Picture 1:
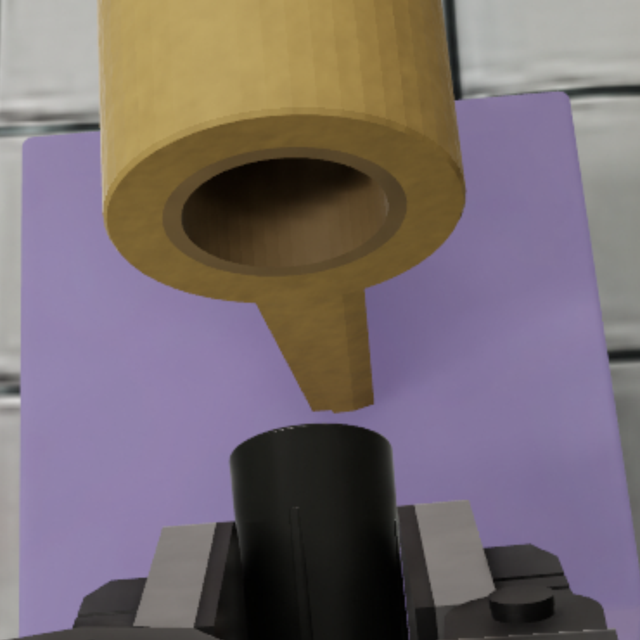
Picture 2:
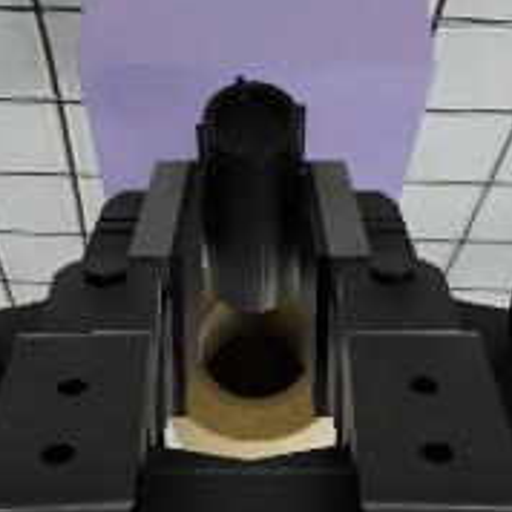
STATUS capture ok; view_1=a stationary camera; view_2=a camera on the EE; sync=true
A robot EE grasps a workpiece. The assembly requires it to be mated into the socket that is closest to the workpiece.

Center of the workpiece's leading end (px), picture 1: [310, 453]
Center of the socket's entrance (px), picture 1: [284, 214]
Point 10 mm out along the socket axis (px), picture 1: [291, 299]
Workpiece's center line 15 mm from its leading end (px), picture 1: [323, 603]
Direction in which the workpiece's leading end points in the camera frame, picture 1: [-0.05, -0.85, 0.52]
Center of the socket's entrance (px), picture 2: [255, 343]
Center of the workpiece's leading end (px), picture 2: [252, 271]
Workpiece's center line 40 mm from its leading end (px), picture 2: [251, 125]
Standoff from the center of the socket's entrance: 25.5 mm
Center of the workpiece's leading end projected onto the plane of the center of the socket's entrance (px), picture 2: [252, 328]
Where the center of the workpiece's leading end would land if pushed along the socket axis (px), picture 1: [292, 228]
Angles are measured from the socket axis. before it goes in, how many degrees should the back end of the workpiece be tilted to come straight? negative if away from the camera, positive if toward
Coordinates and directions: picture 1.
+5°
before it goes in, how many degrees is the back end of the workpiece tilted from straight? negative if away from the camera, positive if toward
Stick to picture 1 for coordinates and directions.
-5°
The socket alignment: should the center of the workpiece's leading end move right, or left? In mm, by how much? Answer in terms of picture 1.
Left, 0.7 mm
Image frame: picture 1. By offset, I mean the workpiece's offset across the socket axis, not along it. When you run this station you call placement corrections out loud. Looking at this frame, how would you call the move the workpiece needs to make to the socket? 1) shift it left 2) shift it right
1
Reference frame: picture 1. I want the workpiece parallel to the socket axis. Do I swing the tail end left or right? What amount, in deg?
0 degrees
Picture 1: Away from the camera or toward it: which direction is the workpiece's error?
Away from the camera.
